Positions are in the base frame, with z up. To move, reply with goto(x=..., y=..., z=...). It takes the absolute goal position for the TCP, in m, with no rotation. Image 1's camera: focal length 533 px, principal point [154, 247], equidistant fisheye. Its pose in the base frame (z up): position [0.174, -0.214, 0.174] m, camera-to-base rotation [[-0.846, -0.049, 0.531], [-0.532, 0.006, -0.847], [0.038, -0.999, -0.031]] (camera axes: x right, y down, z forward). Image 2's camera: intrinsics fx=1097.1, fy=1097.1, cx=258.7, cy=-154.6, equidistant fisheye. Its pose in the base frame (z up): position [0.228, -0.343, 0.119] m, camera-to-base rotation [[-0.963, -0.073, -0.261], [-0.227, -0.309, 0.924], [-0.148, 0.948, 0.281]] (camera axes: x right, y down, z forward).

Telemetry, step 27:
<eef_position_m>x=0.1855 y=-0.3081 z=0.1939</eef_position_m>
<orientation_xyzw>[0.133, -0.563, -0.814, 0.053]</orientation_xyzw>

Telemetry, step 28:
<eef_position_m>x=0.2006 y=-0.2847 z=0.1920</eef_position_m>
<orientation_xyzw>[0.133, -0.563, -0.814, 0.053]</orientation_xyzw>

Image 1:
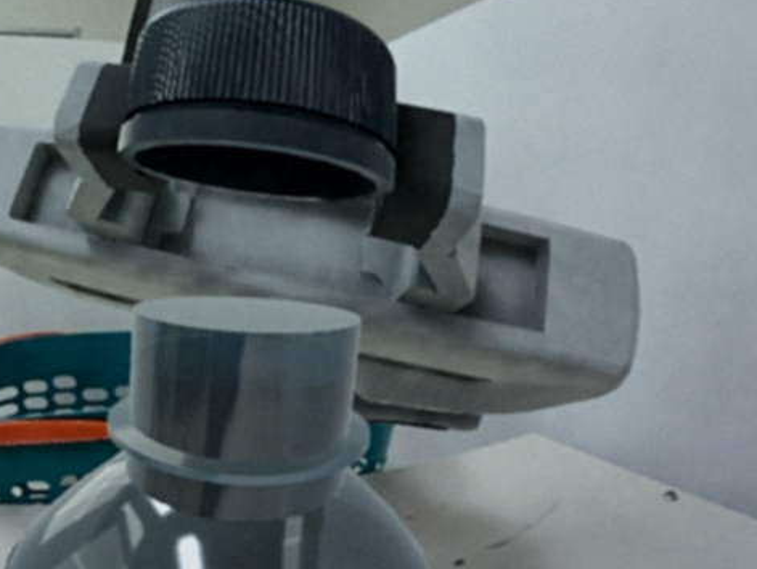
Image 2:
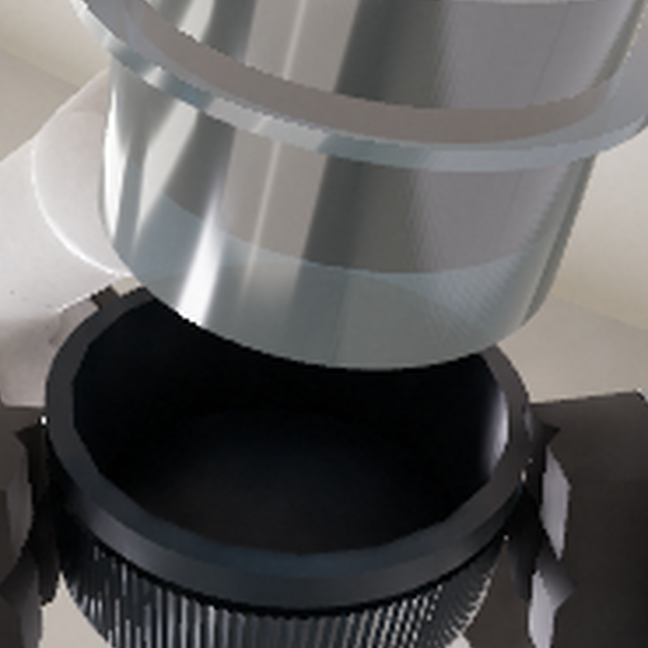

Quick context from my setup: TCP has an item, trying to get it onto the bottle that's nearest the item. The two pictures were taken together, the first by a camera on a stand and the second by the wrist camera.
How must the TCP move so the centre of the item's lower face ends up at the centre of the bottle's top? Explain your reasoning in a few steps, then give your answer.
Now at x=0.2006 y=-0.2847 z=0.1920
Move by x=0.0005 y=-0.0004 z=-0.0192
x: 0.2006 + 0.0005 = 0.2011
y: -0.2847 - 0.0004 = -0.2851
z: 0.1920 - 0.0192 = 0.1728
So: goto(x=0.2011, y=-0.2851, z=0.1728)

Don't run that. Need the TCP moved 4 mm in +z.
goto(x=0.2006, y=-0.2847, z=0.1960)

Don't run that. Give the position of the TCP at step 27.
x=0.1855 y=-0.3081 z=0.1939

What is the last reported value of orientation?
[0.133, -0.563, -0.814, 0.053]
